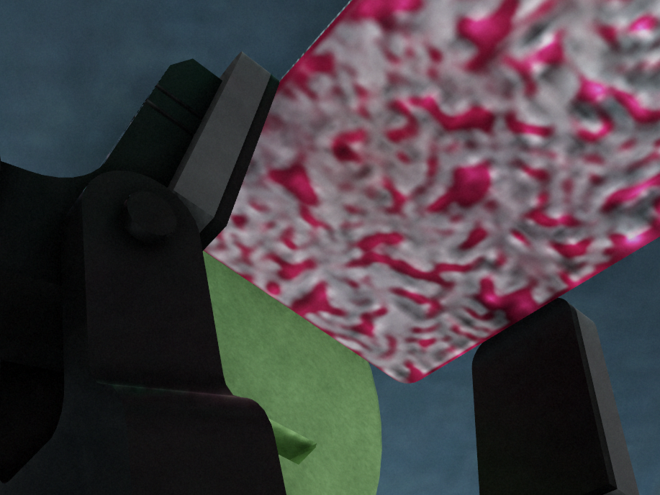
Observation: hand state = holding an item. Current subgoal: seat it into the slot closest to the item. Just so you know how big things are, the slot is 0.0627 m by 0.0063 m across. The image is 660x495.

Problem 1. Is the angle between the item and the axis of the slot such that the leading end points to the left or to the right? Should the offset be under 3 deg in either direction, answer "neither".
Left

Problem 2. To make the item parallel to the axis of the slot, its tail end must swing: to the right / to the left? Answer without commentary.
Left

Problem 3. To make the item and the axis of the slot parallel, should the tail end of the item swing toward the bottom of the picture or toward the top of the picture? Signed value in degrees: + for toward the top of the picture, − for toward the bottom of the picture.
-10

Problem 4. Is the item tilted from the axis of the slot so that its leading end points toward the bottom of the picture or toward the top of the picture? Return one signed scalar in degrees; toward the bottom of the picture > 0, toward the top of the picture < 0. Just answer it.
+10

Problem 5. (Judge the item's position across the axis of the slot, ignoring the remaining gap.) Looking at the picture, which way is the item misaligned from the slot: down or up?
Up

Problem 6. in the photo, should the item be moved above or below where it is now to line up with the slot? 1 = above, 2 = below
2

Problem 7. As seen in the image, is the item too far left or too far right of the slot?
Too far right

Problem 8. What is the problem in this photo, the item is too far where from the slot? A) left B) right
B
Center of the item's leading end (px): (294, 308)
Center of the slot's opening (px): (188, 392)
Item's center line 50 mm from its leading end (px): (501, 141)
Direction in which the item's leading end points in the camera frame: [-0.61, 0.55, 0.57]
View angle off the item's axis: 51 deg
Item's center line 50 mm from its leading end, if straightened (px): (473, 165)
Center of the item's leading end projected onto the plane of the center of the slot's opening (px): (229, 360)
